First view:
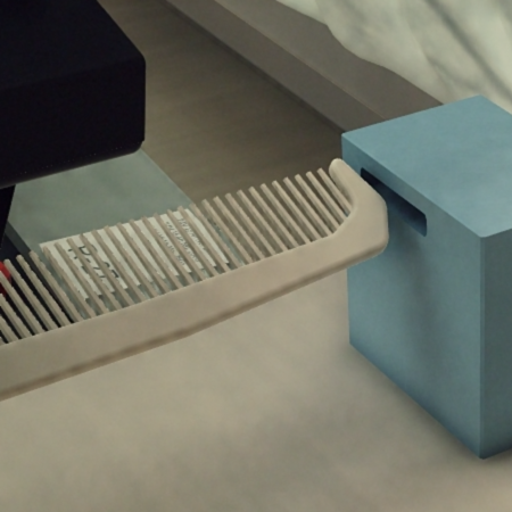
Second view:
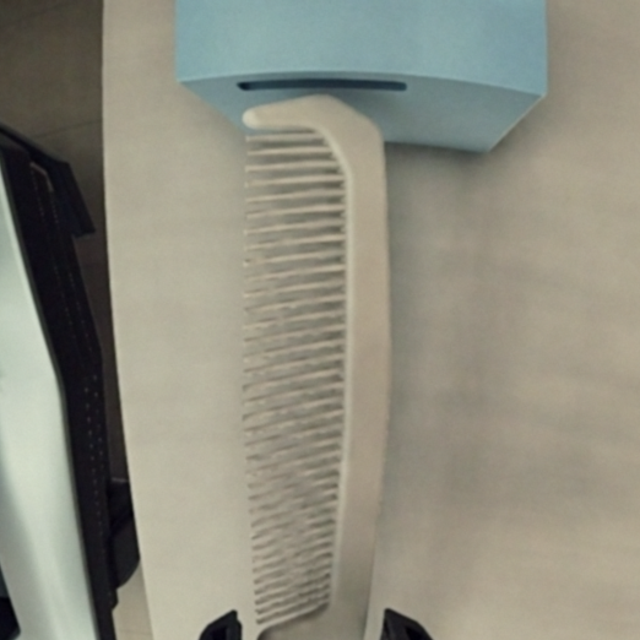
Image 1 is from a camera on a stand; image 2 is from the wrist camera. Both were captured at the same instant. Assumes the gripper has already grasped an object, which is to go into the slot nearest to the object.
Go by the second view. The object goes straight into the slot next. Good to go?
Not yet. Roll the object 32° counterclockwise, as seen from its rear end. Then push it straight in.
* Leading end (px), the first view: [382, 202]
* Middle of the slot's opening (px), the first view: [392, 201]
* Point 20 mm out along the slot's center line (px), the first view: [307, 227]
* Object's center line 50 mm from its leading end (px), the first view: [159, 271]
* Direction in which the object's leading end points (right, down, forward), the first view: [0.84, -0.29, 0.45]
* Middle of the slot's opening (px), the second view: [321, 83]
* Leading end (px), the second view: [320, 95]
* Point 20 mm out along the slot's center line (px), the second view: [320, 195]
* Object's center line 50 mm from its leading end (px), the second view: [315, 382]
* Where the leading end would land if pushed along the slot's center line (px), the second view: [320, 82]
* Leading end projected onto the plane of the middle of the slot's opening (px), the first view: [392, 199]
